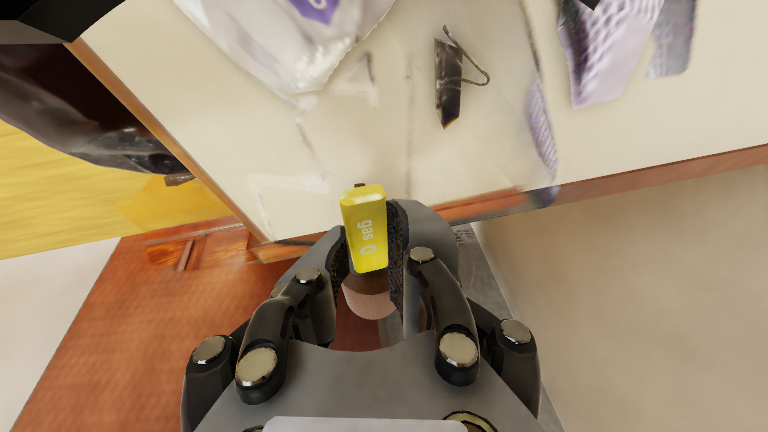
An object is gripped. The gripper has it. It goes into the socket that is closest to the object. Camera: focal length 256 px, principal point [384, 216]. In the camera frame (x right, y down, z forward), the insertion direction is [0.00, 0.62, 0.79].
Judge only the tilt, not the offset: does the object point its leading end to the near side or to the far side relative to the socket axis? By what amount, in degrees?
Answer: 3° to the near side
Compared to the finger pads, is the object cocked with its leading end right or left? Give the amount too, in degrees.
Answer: 1° right
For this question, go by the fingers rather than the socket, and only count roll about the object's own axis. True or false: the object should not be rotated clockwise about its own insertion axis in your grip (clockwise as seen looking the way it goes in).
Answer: False
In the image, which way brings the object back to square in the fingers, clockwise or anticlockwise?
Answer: clockwise
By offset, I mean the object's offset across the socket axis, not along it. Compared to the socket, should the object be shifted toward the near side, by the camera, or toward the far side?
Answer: Toward the far side, 3 mm.
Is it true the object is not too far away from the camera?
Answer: Yes
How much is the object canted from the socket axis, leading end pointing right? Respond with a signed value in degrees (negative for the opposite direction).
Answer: 1
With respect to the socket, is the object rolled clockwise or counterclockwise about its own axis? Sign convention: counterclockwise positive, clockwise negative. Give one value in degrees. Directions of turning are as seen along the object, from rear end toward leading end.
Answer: 4
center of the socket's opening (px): [371, 261]
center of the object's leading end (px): [371, 264]
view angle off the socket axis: 28°
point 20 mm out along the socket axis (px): [369, 244]
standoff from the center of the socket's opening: 2 mm
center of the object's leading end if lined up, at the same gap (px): [371, 260]
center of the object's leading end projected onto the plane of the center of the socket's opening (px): [371, 265]
